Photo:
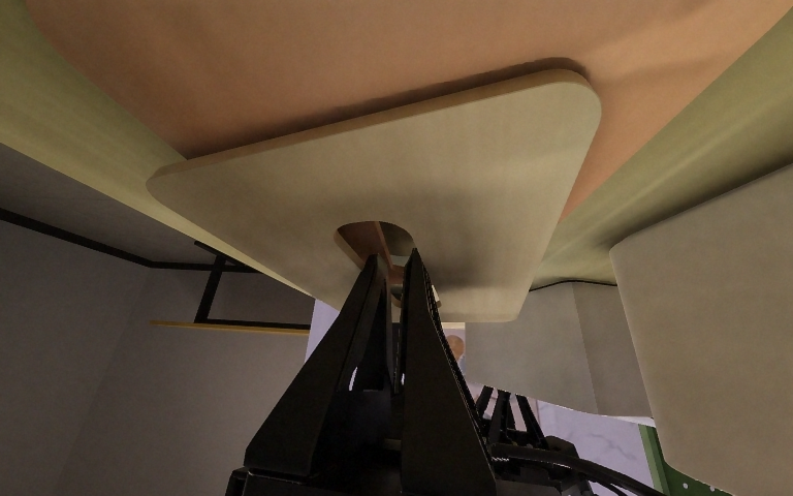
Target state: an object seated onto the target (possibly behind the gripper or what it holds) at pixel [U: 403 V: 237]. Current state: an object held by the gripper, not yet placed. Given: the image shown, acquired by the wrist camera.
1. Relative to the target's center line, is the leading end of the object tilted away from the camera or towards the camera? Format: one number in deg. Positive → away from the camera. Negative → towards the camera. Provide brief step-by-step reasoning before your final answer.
If it were straight, the object would be seen about 74° from end-on
It's seen about 66° from end-on
Its back end leans 74 - 66 = 8° towards the camera, so its leading end points away from the camera
Answer: 8

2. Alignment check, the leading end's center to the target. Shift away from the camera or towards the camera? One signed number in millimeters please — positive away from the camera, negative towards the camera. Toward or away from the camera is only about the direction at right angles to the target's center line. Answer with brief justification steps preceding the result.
Leading end at (401, 272), target at (403, 237)
Gap along the axis ≈ 12.6 mm
Pushed straight on, it lands at (402, 247)
Its miss has a component of 10.1 px away from the camera
Scale that way ≈ 0.83 px/mm
Offset = 10.1 / 0.83 = 12.2 mm
Answer: -12.2

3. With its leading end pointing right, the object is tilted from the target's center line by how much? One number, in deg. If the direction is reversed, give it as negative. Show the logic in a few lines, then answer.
Leading end at (401, 272)
10 mm back along its center line: (400, 292)
If it were straight, that would be at (400, 293)
The difference has a component of 0.2 px left
At about 2.19 px/mm, that's 0.2 / 2.19 = 0.1 mm
Its back end leans asin(0.1 / 10) = 1° that way, so its leading end points right
Answer: 1

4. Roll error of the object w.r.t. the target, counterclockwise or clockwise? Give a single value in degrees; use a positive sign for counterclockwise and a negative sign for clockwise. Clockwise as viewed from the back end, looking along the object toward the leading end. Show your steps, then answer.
Across its leading end, its midline runs from (300, 278) to (533, 264)
Matched to the target, that would run from (288, 269) to (525, 275)
So it's rolled about 12° counterclockwise
Answer: 12

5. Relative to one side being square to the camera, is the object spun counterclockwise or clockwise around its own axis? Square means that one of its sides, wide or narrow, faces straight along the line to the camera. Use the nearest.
Counterclockwise

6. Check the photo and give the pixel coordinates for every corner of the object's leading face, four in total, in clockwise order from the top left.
(137, 172), (612, 53), (514, 315), (358, 316)

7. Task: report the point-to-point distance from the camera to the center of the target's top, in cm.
11.3 cm

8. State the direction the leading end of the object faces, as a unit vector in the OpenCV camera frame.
[0.07, -0.87, 0.49]
